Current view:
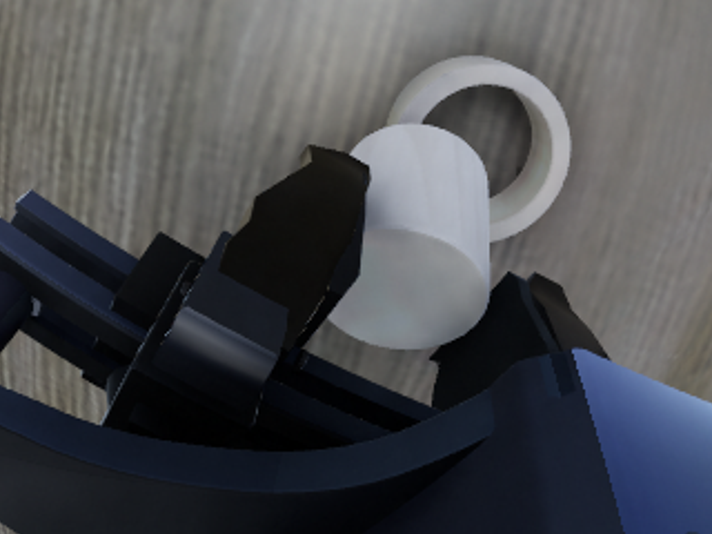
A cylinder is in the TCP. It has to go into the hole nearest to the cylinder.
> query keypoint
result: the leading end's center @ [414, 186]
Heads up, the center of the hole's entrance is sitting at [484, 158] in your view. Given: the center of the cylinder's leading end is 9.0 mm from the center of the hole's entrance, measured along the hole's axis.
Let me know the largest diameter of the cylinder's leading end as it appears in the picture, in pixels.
145 px
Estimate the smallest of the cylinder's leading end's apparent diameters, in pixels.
117 px
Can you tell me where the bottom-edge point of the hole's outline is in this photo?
[480, 227]
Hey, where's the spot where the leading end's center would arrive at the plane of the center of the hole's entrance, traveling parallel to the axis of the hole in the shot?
[408, 172]
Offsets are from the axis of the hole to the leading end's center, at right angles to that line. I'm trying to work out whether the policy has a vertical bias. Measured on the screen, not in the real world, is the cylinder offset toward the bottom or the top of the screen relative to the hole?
Bottom
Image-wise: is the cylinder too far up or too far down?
Too far down
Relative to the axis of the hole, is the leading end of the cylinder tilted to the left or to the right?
Right
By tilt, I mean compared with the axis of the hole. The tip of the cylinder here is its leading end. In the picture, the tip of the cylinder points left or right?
right
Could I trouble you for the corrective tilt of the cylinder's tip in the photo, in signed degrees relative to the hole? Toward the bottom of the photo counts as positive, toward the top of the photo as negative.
+17°
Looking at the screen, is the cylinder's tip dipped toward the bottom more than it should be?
No
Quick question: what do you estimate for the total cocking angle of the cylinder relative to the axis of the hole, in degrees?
21°
